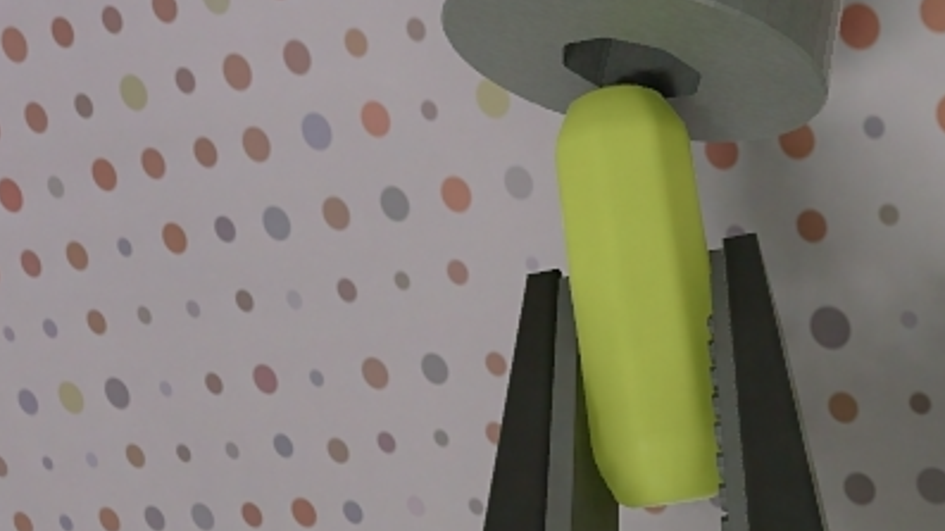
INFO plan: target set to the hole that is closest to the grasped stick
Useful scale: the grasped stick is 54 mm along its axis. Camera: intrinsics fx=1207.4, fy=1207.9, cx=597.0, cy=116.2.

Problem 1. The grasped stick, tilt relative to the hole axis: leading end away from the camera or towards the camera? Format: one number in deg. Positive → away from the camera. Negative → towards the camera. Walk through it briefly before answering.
If it were straight, the grasped stick would be seen about 70° from end-on
It's seen about 69° from end-on
Its back end leans 70 - 69 = 1° towards the camera, so its leading end points away from the camera
So: 1
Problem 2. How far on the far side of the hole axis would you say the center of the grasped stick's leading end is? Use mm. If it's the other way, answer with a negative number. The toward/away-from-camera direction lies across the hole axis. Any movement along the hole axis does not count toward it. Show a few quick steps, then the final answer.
Leading end at [614, 99], hole at [630, 69]
Gap along the axis ≈ 2.9 mm
Pushed straight in, it lands at [618, 79]
Its miss has a component of 12.4 px away from the camera
Scale that way ≈ 2.66 px/mm
Offset = 12.4 / 2.66 = 4.7 mm
So: 4.7
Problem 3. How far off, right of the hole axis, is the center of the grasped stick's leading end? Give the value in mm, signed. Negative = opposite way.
-1.3
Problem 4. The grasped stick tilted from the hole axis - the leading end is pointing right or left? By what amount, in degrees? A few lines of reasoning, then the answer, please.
Leading end at [614, 99]
50 mm back along its center line: [667, 473]
If it were straight, that would be at [529, 467]
The difference has a component of 135.4 px right
At about 8.06 px/mm, that's 135.4 / 8.06 = 16.8 mm
Its back end leans asin(16.8 / 50) = 20° that way, so its leading end points left
So: left, 20°
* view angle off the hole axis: 68°
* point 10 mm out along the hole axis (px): [615, 138]
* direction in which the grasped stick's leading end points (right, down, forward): [-0.13, -0.93, 0.34]
